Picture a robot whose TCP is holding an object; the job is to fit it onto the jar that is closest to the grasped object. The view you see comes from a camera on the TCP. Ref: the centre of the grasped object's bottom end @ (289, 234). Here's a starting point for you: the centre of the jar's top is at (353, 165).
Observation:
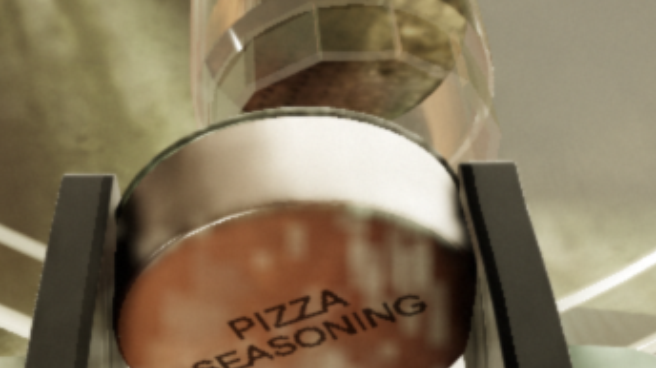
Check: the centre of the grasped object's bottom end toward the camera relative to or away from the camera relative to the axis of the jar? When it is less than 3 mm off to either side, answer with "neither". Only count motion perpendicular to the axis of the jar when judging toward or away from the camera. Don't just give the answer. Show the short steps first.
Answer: Leading end at (289, 234), jar at (353, 165)
Gap along the axis ≈ 6.7 mm
Pushed straight on, it lands at (285, 195)
Its miss has a component of 22.9 px away from the camera
Scale that way ≈ 5.46 px/mm
Offset = 22.9 / 5.46 = 4.2 mm
Answer: Away

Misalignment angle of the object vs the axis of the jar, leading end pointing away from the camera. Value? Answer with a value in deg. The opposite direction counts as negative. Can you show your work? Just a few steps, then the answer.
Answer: Leading end at (289, 234)
10 mm back along its center line: (295, 297)
If it were straight, that would be at (294, 296)
The difference has a component of 0.9 px away from the camera
At about 5.36 px/mm, that's 0.9 / 5.36 = 0.2 mm
Its tail end leans asin(0.2 / 10) = 1° that way, so its leading end points toward the camera
Answer: -1

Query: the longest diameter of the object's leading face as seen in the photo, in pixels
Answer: 357

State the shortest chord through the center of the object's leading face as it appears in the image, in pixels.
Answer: 236

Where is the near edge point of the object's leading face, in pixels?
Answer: (270, 103)

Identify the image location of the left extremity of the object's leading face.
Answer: (114, 254)

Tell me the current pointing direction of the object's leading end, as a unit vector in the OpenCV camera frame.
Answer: [-0.04, -0.67, 0.74]
